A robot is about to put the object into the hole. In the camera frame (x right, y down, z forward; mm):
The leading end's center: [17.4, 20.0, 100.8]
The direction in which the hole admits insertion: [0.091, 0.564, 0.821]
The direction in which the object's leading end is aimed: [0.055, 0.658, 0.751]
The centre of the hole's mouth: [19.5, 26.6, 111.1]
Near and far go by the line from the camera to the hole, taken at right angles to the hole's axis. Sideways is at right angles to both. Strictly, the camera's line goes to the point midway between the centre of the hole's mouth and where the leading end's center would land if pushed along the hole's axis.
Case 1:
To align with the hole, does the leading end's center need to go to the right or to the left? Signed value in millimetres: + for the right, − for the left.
1
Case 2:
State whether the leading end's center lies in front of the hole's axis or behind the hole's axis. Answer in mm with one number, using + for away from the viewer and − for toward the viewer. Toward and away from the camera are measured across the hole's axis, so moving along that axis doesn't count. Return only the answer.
-1
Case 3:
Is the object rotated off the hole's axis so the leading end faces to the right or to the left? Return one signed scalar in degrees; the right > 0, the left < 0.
0
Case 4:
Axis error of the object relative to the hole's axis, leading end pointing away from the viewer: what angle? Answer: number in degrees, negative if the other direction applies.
-7
